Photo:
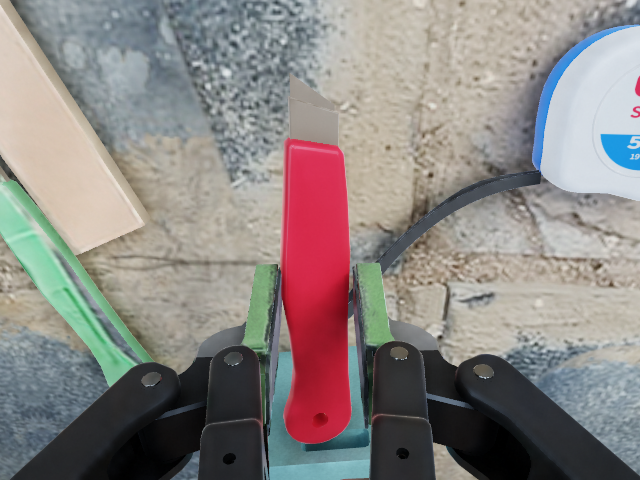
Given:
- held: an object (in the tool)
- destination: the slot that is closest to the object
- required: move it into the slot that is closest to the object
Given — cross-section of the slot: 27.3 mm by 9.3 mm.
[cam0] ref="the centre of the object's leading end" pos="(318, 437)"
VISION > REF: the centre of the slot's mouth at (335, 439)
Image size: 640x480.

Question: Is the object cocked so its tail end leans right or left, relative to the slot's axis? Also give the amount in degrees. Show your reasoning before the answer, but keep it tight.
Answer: Leading end at (318, 437)
50 mm back along its center line: (315, 339)
If it were straight, that would be at (302, 334)
The difference has a component of 12.5 px right
At about 2.87 px/mm, that's 12.5 / 2.87 = 4.4 mm
Its tail end leans asin(4.4 / 50) = 5° that way, so its leading end points left
Final answer: right, 5 degrees
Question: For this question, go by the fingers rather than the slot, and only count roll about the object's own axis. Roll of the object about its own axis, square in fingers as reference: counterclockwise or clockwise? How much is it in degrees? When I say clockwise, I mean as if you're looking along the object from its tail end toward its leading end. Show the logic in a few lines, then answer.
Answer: Across its leading end, its midline runs from (303, 440) to (332, 434)
Square in the fingers, that would run from (303, 437) to (333, 436)
So it's rolled about 13° counterclockwise
Final answer: counterclockwise, 13 degrees
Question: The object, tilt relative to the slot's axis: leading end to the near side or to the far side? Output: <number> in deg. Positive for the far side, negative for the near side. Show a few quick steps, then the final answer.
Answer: If it were straight, the object would be seen about 43° from end-on
It's seen about 39° from end-on
Its tail end leans 43 - 39 = 4° to the near side, so its leading end points to the far side
Final answer: 4
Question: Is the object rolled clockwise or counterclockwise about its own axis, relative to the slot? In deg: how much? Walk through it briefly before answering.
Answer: Across its leading end, its midline runs from (303, 440) to (332, 434)
Matched to the slot, that would run from (303, 437) to (333, 436)
So it's rolled about 13° counterclockwise
Final answer: counterclockwise, 13 degrees
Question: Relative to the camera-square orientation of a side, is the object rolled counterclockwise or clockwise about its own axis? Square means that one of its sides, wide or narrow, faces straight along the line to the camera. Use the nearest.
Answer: counterclockwise
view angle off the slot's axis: 42 degrees
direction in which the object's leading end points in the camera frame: [0.02, 0.87, 0.49]
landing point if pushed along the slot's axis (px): (318, 442)
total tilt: 6 degrees
